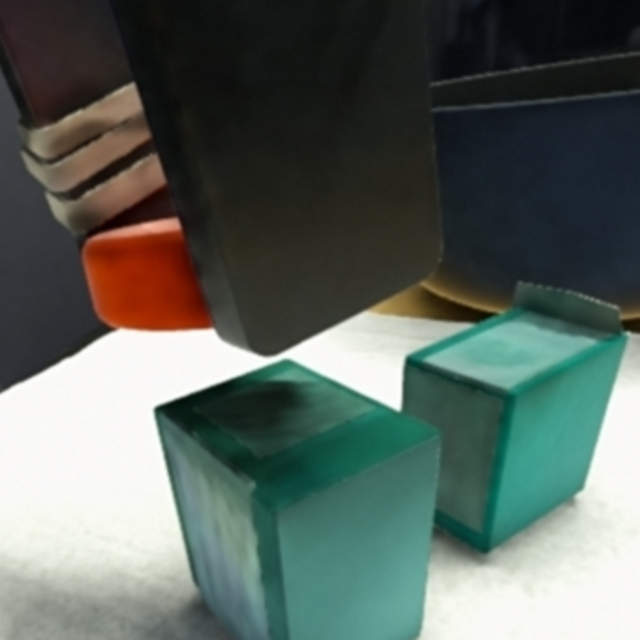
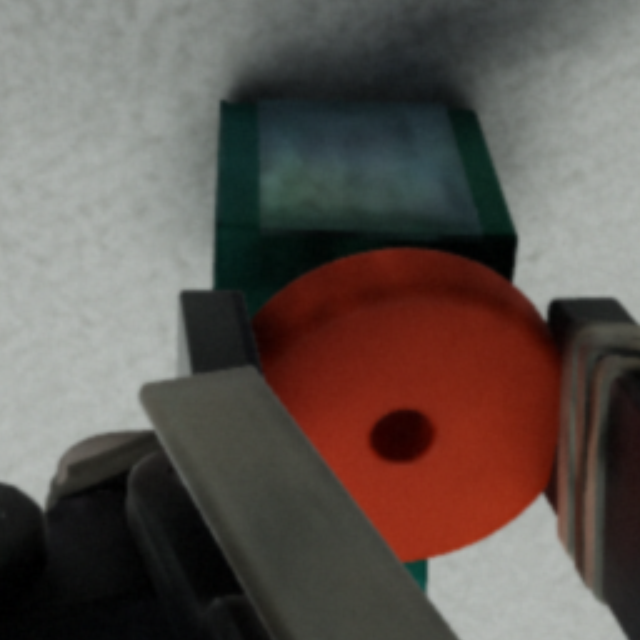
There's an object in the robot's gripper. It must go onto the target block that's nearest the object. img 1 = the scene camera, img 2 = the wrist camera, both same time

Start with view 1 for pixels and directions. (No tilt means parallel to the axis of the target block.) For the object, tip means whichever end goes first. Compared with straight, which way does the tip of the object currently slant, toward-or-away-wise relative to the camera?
Toward the camera

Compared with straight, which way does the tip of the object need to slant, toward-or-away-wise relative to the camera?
Away from the camera

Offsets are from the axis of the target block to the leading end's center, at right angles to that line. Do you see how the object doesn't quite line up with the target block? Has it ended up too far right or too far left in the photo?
It's ended up too far left.
